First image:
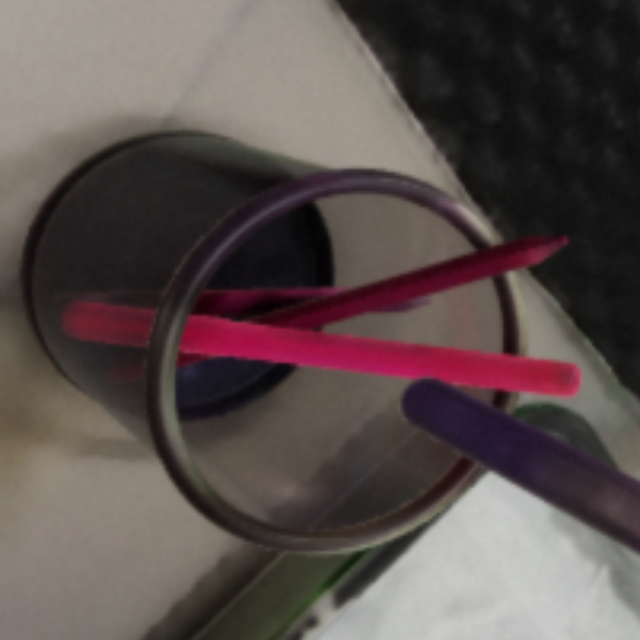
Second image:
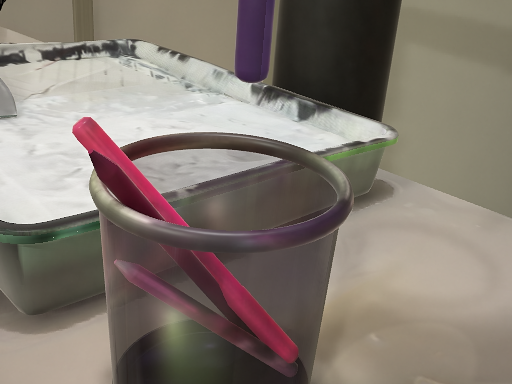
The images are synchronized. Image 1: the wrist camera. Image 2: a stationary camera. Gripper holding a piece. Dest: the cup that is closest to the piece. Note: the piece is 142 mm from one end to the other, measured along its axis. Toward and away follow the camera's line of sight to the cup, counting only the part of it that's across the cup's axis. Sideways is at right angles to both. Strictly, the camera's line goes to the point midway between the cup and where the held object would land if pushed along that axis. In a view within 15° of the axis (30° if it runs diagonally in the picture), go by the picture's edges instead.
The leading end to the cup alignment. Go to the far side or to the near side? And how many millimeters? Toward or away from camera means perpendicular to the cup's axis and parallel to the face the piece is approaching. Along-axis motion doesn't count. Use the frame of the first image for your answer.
7.9 mm to the far side

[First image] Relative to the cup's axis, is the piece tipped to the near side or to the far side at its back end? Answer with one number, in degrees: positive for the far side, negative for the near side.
-1
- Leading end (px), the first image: (418, 398)
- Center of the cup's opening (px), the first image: (362, 370)
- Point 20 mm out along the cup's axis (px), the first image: (408, 394)
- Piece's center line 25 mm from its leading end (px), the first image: (485, 435)
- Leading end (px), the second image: (250, 80)
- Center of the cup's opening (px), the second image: (224, 173)
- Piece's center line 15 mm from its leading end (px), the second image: (254, 33)
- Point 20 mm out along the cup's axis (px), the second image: (227, 119)
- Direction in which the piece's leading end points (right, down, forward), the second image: [-0.08, 0.91, 0.41]
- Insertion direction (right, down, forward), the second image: [-0.07, 0.91, 0.41]
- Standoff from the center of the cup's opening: 35.0 mm
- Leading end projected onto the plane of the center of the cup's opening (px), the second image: (243, 179)
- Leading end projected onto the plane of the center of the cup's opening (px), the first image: (336, 354)
